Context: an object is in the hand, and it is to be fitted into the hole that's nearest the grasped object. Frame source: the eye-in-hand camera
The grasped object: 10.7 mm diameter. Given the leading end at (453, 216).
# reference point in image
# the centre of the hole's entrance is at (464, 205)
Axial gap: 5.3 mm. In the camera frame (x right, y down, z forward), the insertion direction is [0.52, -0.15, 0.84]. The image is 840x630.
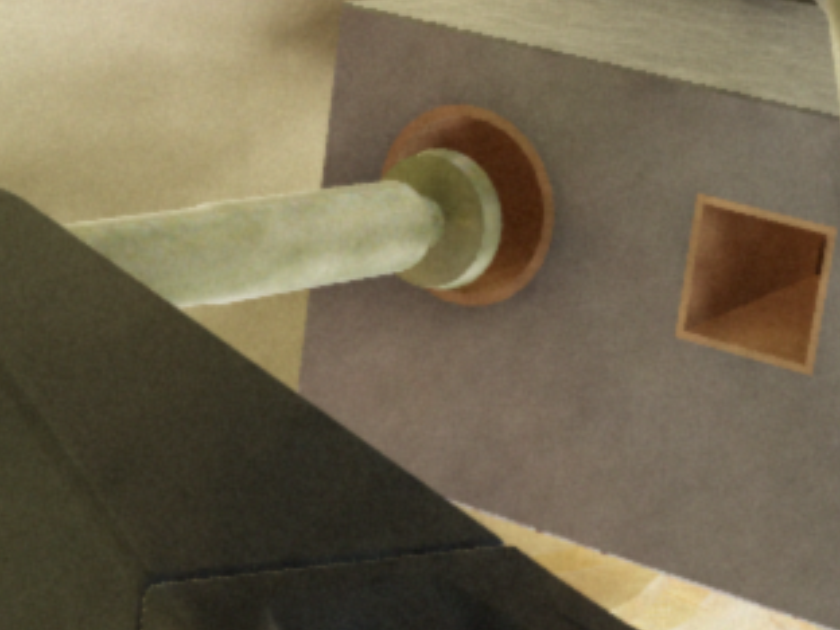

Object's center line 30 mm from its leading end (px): (217, 253)
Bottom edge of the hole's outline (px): (489, 292)
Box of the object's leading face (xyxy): [398, 150, 511, 282]
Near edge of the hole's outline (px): (540, 184)
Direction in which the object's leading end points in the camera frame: [0.53, -0.09, 0.84]
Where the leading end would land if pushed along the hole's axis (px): (488, 206)
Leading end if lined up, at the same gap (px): (429, 215)

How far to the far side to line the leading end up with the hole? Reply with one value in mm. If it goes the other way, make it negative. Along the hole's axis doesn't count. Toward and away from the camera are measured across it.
2

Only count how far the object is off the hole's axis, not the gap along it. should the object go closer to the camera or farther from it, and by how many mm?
farther from the camera, 2 mm

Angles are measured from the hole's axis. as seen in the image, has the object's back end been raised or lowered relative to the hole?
it's been raised.

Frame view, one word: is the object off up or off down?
down
